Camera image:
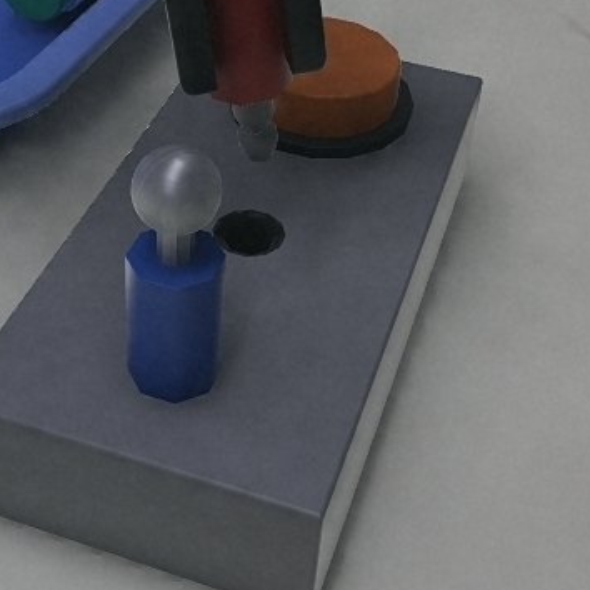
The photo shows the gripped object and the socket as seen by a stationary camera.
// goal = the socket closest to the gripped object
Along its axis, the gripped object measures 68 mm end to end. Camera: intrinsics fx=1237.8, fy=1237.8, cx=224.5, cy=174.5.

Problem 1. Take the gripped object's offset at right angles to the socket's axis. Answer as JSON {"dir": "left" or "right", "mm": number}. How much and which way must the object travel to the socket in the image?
{"dir": "left", "mm": 1.4}
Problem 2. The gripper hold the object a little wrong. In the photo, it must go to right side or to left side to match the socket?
Left side
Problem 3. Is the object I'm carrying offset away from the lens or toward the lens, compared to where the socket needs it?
It's offset away from the lens.
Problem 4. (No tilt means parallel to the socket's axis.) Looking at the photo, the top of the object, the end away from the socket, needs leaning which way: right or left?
right
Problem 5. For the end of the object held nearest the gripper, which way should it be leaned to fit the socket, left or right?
right
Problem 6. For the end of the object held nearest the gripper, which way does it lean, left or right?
left
